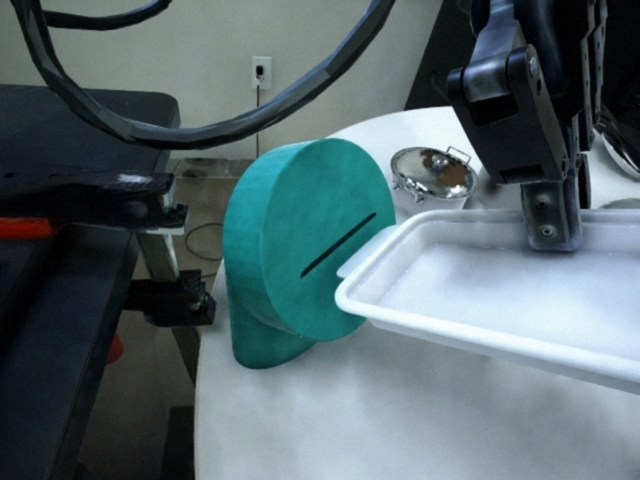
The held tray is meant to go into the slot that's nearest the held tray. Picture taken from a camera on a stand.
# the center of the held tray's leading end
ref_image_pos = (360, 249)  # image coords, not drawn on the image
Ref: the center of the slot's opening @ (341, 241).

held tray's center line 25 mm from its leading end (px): (396, 252)
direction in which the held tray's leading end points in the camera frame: [-0.72, -0.05, 0.70]
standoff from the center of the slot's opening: 12.5 mm
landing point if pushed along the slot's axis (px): (343, 247)
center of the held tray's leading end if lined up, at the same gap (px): (357, 242)
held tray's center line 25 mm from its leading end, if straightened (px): (396, 253)
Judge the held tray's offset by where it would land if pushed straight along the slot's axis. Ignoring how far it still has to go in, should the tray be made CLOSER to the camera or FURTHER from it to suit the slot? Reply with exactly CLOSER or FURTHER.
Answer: CLOSER
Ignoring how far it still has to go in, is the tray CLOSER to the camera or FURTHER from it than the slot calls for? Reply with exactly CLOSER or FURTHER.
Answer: FURTHER
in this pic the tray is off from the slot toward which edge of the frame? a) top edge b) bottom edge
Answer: b
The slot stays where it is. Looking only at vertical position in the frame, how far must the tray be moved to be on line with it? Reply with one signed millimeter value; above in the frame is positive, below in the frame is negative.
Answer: +4.1 mm
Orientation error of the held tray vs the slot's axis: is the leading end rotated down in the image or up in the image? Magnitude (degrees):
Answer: 1° down
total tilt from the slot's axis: 1°
